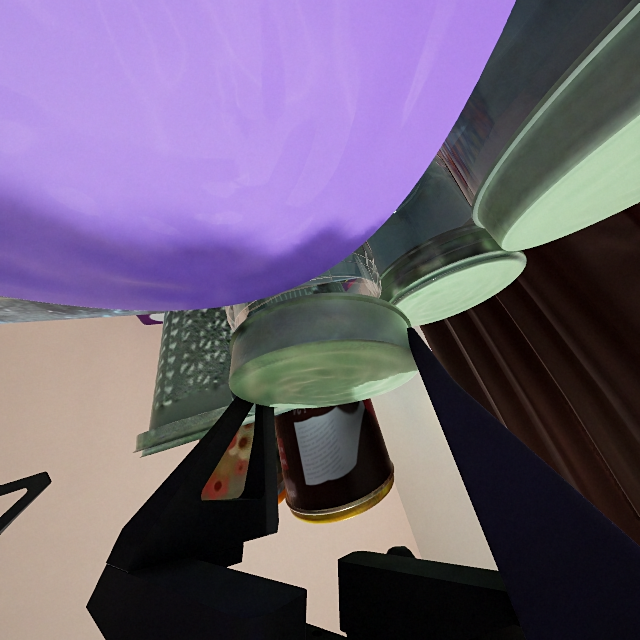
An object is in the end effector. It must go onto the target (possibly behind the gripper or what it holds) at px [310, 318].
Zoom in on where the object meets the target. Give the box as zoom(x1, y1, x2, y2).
zoom(190, 140, 480, 430)
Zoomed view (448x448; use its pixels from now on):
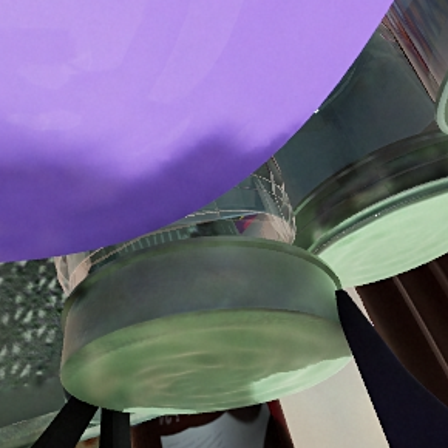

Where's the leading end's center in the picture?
(204, 328)

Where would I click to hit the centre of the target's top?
(186, 275)

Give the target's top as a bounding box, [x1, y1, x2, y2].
[63, 210, 295, 313]

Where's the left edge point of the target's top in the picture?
(76, 305)

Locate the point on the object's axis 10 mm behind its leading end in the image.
(207, 354)

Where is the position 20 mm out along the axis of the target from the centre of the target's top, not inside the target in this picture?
(199, 324)

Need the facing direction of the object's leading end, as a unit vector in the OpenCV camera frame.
[-0.10, -0.80, 0.59]

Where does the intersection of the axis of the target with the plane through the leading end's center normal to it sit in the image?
(200, 330)

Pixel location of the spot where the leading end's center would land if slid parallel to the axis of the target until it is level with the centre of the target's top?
(189, 274)

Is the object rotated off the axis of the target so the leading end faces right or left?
Right

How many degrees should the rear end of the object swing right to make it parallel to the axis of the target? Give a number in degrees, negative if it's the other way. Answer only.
8

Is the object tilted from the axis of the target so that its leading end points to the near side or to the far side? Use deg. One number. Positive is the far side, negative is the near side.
18

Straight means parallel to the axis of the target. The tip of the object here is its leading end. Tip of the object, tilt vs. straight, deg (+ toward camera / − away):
-18°

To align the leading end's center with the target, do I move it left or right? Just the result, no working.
Left

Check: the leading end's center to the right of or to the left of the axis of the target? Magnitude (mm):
Right, 1.6 mm
